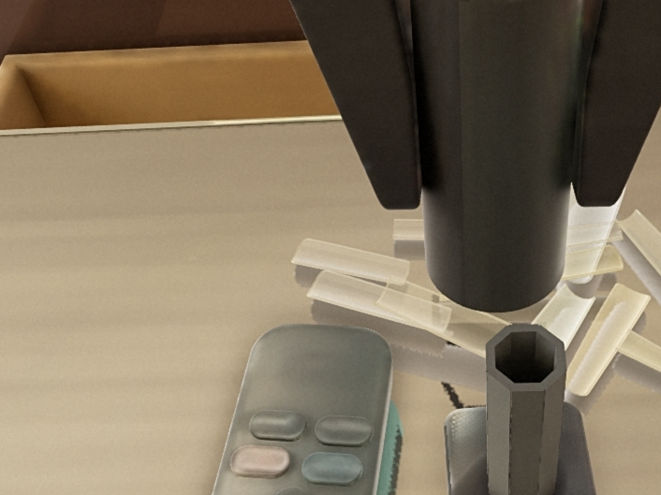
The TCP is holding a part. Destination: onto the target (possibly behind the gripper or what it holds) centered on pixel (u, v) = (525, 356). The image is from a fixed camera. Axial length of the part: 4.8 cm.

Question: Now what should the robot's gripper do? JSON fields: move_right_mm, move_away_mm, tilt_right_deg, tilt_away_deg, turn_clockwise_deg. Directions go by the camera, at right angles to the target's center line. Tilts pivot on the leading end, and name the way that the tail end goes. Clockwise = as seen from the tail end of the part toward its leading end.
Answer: {"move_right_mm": 4.4, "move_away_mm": 6.9, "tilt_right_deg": 0, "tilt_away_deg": -1, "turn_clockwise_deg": 0}
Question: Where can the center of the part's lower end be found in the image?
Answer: (495, 257)
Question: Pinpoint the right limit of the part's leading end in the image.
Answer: (565, 259)
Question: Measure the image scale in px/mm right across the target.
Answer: 6.6
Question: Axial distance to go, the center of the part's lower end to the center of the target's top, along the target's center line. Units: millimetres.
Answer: 31.6 mm
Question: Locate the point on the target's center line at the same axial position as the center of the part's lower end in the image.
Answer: (531, 216)
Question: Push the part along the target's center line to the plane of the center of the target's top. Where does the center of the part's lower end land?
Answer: (495, 395)
